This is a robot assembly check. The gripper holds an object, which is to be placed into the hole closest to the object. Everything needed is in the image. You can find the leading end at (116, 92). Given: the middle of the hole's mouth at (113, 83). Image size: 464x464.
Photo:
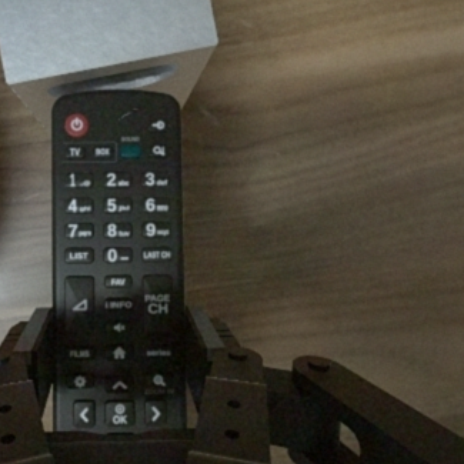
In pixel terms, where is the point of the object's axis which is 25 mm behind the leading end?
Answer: (117, 163)
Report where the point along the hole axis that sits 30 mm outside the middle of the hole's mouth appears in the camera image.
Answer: (129, 166)
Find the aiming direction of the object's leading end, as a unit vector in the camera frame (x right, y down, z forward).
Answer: [-0.01, -1.00, 0.00]
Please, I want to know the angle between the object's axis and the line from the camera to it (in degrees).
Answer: 73
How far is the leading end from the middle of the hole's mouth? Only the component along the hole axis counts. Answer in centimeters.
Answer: 0.40 cm
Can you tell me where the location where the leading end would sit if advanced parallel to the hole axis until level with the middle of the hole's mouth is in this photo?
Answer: (114, 81)
